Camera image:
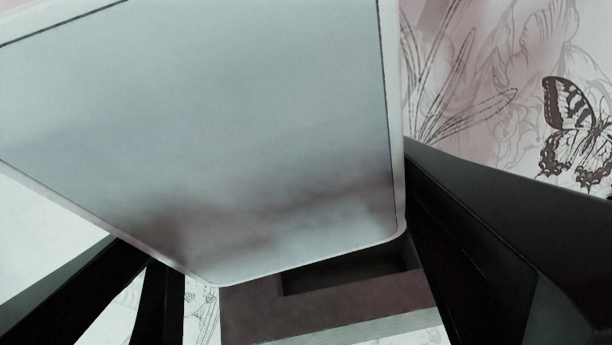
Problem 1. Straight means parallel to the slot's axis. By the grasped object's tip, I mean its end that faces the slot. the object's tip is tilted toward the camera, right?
no
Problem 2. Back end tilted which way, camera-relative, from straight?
Toward the camera.
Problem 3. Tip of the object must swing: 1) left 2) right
1
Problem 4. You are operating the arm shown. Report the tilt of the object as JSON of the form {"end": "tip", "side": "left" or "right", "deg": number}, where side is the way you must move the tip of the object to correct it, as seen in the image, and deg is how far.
{"end": "tip", "side": "left", "deg": 10}
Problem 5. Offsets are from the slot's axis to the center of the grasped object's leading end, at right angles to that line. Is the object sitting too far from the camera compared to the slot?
No
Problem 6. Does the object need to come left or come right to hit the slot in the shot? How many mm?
Right, 18.0 mm
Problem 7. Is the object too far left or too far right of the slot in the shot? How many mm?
Left, 18.0 mm
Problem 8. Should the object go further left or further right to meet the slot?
right
